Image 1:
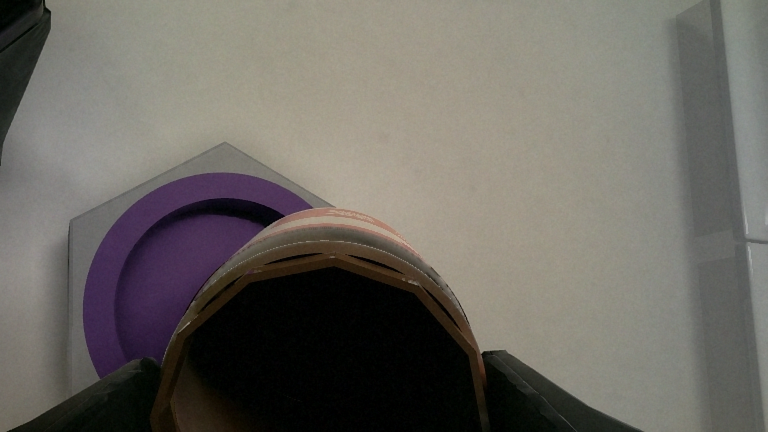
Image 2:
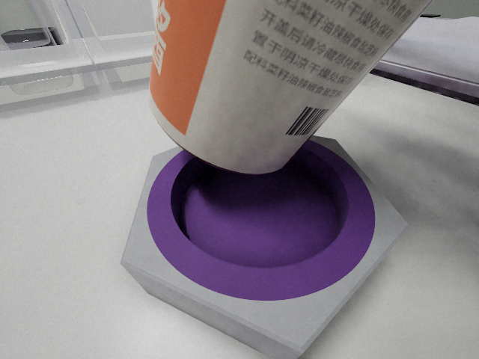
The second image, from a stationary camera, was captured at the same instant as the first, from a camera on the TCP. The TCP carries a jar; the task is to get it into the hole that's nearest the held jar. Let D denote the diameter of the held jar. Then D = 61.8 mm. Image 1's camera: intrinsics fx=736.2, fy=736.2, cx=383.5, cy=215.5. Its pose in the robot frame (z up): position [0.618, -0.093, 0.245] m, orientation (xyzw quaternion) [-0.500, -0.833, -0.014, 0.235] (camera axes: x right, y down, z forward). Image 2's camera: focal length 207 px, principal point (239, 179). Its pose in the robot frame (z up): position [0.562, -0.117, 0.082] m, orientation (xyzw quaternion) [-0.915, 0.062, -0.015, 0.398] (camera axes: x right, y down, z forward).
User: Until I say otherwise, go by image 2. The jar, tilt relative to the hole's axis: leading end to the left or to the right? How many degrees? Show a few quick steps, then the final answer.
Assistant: Leading end at (226, 121)
30 mm back along its center line: (260, 48)
If it were straight, that would be at (220, 35)
The difference has a component of 39.6 px to the right
At about 3.1 px/mm, that's 39.6 / 3.1 = 12.8 mm
Its rear end leans asin(12.8 / 30) = 25° that way, so its leading end points to the left
Final answer: Left, 25°
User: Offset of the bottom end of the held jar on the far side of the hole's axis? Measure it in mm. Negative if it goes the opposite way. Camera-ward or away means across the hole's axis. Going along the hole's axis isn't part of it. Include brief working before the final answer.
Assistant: Image 2: leading end at (226, 121), hole at (257, 183)
Image 1: leading end at (329, 311), hole at (231, 305)
Let g be the gap along the axis, d the offset away from image 2's camera, and s the offset to the right in image 2
s ≈ -11.9 mm
In image 2 it looks 25.7 mm out along the axis: 0.72 g + 0.69 d + 0.07 s = 25.7
In image 1 it looks 14.0 mm across the axis (down is positive): 0.87 d + 0.5 s = 14.0
Solving: g = 14.9 mm, d = 22.9 mm
Final answer: +22.9
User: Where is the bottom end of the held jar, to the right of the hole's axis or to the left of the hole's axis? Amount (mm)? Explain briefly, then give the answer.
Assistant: Leading end at (226, 121), hole at (257, 183)
Gap along the axis ≈ 14.7 mm
Pushed straight in, it lands at (228, 149)
Its miss has a component of 27.7 px to the left
Scale that way ≈ 2.32 px/mm
Offset = 27.7 / 2.32 = 11.9 mm
Final answer: Left, 11.9 mm
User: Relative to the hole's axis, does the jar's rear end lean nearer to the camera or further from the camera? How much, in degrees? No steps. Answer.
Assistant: Nearer, 8°
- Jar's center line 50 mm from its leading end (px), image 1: (327, 354)
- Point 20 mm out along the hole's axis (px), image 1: (247, 297)
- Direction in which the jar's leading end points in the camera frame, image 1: [-0.06, -0.07, 1.00]
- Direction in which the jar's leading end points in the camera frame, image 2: [-0.41, 0.58, 0.71]
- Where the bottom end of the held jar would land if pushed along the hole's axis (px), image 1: (313, 316)
